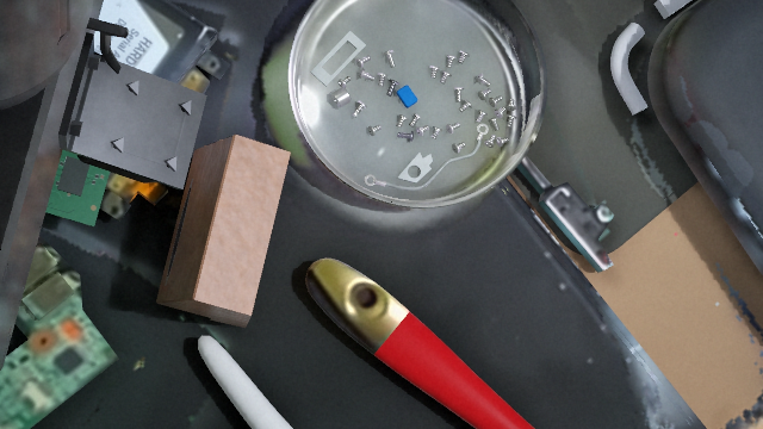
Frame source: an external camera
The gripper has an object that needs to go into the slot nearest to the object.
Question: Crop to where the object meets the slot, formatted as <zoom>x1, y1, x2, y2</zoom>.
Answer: <zoom>0, 120, 260, 380</zoom>
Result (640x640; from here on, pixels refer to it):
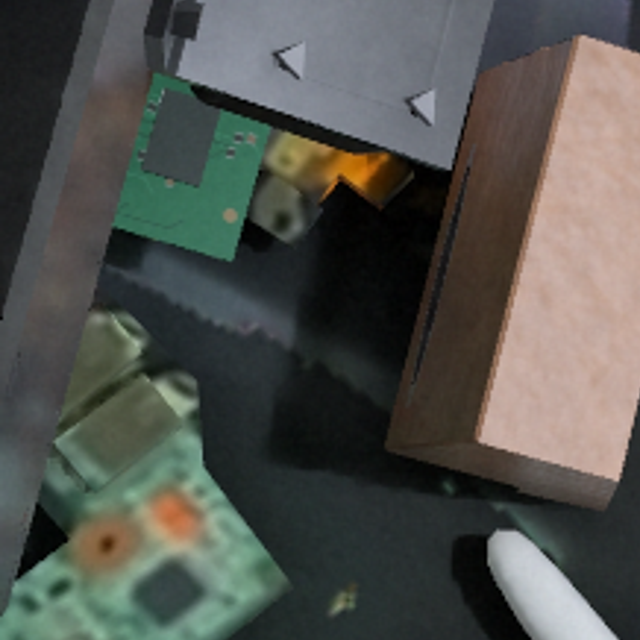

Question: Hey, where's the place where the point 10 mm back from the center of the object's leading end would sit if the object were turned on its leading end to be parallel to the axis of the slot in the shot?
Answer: (190, 134)

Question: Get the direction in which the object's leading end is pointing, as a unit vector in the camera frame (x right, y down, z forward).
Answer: [0.91, 0.29, 0.31]

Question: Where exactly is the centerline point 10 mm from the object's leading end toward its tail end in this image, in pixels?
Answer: (189, 133)

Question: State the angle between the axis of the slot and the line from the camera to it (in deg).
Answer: 74

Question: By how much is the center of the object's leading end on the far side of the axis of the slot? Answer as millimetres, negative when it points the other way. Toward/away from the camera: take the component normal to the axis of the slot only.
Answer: 6.2

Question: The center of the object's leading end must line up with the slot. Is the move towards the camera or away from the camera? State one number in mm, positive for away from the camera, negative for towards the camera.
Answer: -6.2

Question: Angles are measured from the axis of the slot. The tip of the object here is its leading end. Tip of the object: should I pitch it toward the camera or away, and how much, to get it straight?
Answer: Away, 5°

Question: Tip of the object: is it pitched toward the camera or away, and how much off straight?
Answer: Toward, 5°

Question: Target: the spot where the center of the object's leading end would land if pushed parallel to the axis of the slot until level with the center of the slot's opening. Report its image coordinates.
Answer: (446, 211)

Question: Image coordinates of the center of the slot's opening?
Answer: (441, 274)

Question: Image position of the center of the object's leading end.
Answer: (261, 155)

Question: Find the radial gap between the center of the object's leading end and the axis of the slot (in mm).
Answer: 10.5
